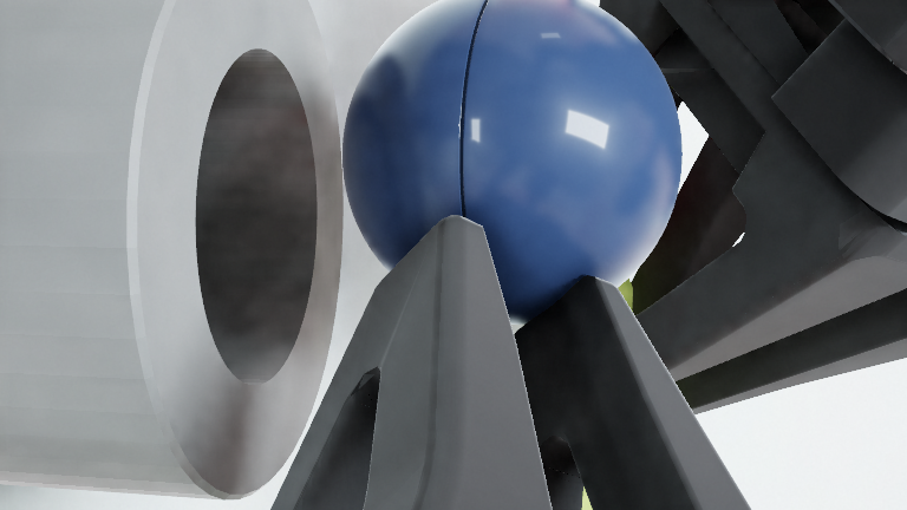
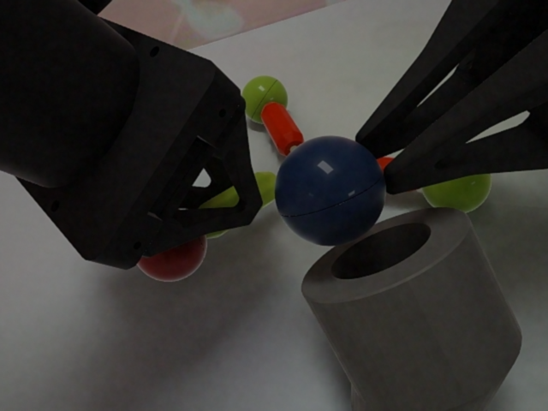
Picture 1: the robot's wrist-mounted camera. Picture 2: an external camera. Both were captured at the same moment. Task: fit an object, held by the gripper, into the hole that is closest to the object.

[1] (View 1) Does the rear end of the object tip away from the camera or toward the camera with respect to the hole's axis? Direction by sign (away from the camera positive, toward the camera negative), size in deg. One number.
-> -7
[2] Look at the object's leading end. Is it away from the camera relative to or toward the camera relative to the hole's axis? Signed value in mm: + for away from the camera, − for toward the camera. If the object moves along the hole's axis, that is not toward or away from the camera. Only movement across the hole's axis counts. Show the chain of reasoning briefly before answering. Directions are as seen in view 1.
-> View 1: leading end at [355, 156], hole at [265, 217]
View 2: leading end at [348, 239], hole at [378, 249]
Let g be the gap along the axis, d the offset away from view 1's camera, and s the offset downward in view 1
s ≈ -6.7 mm
In view 1 it looks 9.5 mm out along the axis: 0.94 g + 0.35 d + 0.01 s = 9.5
In view 2 it looks -7.3 mm across the axis (right is positive): -0.82 d + 0.57 s = -7.3
Solving: g = 8.6 mm, d = 4.2 mm
=> +4.2
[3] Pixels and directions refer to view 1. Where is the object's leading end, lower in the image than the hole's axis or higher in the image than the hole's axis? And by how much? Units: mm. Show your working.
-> Leading end at [355, 156], hole at [265, 217]
Gap along the axis ≈ 8.7 mm
Pushed straight in, it lands at [279, 156]
Its miss has a component of 62.0 px up in the image
Scale that way ≈ 9.26 px/mm
Offset = 62.0 / 9.26 = 6.7 mm
=> higher, 6.7 mm
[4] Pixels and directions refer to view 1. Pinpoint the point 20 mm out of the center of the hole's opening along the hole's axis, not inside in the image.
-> [449, 221]
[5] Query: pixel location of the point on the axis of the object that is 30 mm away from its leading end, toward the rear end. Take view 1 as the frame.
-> [633, 156]
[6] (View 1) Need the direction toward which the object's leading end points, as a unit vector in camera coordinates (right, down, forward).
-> [-0.95, -0.03, 0.30]
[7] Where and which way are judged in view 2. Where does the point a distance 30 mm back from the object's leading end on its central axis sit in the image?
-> [314, 154]
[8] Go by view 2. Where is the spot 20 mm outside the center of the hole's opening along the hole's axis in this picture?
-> [352, 197]
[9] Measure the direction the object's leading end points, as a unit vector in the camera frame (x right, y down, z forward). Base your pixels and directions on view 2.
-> [0.39, 0.89, 0.23]
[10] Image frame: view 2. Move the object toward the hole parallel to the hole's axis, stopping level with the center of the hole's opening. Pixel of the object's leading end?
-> [360, 261]
